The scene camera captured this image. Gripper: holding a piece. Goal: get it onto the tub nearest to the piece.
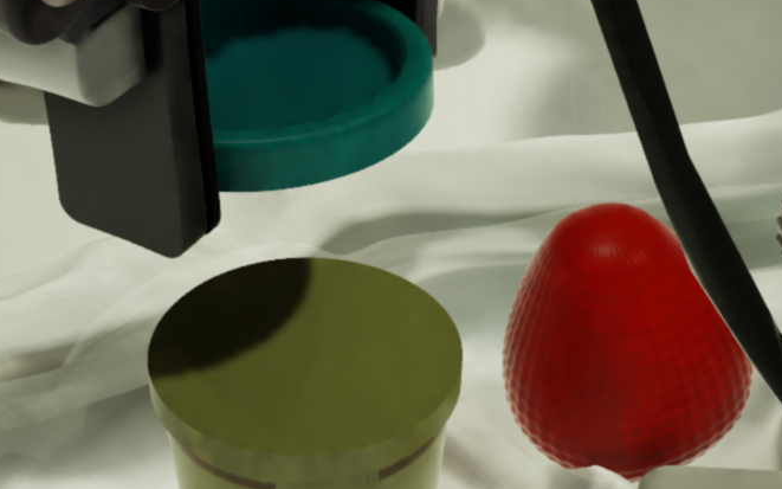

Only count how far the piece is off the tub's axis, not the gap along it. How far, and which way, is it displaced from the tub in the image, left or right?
5.6 mm left
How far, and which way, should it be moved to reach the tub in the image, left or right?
5.6 mm right
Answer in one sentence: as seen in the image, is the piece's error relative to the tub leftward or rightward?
Its error is leftward.
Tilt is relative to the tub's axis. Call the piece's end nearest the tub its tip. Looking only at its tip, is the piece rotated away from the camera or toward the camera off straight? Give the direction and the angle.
Toward the camera, 2°
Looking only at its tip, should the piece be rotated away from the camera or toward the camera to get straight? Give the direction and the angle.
Away from the camera, 2°
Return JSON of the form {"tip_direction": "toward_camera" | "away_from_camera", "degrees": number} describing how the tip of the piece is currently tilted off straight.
{"tip_direction": "toward_camera", "degrees": 2}
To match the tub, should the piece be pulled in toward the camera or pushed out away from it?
Pulled in
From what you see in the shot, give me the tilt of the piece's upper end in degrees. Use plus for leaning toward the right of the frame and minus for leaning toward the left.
-3°
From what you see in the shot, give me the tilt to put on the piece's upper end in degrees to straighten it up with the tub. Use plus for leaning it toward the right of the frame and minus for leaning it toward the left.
3°
